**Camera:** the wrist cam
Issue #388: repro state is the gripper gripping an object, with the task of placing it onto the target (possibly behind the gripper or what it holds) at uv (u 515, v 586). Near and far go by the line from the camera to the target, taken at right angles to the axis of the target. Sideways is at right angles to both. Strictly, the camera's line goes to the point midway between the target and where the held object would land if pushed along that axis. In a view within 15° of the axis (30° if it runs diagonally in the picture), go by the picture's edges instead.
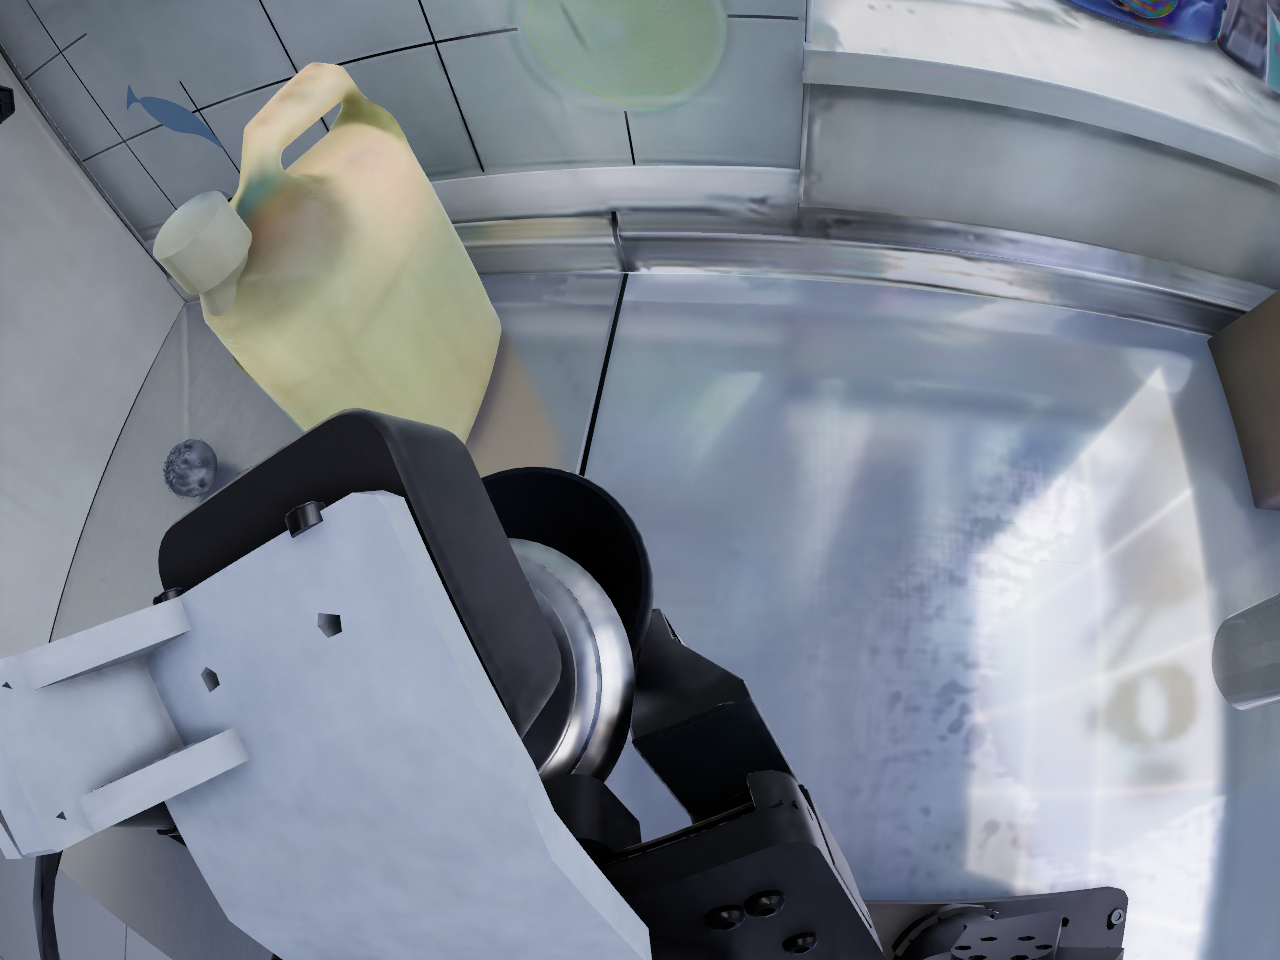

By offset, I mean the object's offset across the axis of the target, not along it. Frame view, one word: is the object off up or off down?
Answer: down

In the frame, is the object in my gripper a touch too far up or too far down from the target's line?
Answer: down

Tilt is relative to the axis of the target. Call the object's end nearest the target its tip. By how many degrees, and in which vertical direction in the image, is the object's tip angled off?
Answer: 6.8° up

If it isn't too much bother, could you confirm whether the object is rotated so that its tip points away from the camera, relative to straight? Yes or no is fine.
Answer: No

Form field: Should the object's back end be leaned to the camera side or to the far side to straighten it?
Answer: The back end should be leaned 5.6° to the camera side.
